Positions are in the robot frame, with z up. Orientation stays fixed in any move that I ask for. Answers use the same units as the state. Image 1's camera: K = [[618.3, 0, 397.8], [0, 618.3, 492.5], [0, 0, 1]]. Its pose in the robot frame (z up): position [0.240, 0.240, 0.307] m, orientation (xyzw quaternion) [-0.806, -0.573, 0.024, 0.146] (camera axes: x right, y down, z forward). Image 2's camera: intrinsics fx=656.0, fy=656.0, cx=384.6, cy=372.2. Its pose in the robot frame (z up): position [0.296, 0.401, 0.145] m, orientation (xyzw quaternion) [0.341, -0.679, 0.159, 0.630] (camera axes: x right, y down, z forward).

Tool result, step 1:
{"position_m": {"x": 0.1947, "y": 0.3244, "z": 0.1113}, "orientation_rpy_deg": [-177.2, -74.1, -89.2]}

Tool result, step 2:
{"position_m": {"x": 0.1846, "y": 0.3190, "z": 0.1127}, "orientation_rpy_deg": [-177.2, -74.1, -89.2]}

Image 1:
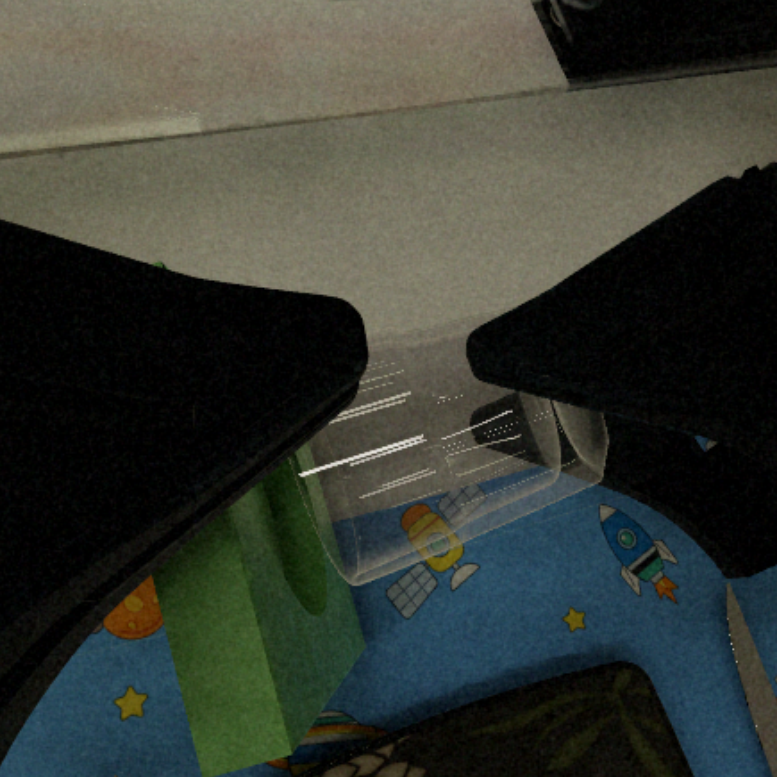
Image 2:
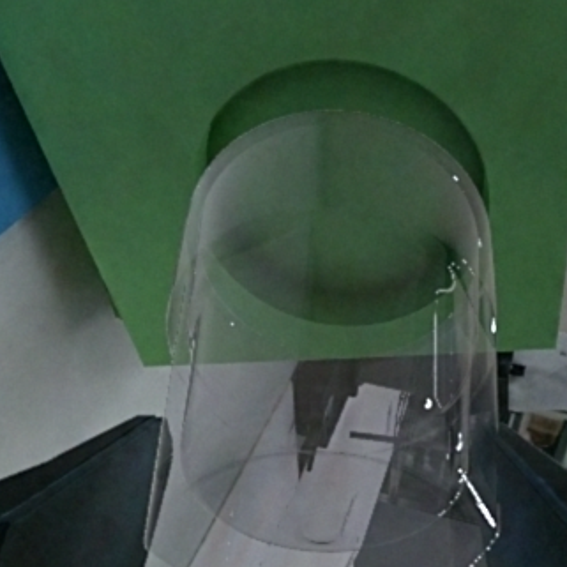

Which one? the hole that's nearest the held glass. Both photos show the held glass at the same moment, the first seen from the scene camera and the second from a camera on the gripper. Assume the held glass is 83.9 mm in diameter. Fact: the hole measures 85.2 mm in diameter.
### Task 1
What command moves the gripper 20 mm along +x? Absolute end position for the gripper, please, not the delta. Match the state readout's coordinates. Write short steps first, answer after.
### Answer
Now at {"x": 0.1846, "y": 0.3190, "z": 0.1127}
Move by {"x": 0.0200, "y": 0.0000, "z": 0.0000}
x: 0.1846 + 0.0200 = 0.2046
y: 0.3190 + 0.0000 = 0.3190
z: 0.1127 + 0.0000 = 0.1127
Final answer: {"x": 0.2046, "y": 0.3190, "z": 0.1127}
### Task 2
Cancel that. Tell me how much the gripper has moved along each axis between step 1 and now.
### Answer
{"x": -0.0101, "y": -0.0054, "z": 0.0014}
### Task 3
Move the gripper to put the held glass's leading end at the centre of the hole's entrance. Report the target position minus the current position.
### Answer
{"x": 0.0045, "y": -0.0132, "z": -0.0037}
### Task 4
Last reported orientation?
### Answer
[-177.2, -74.1, -89.2]
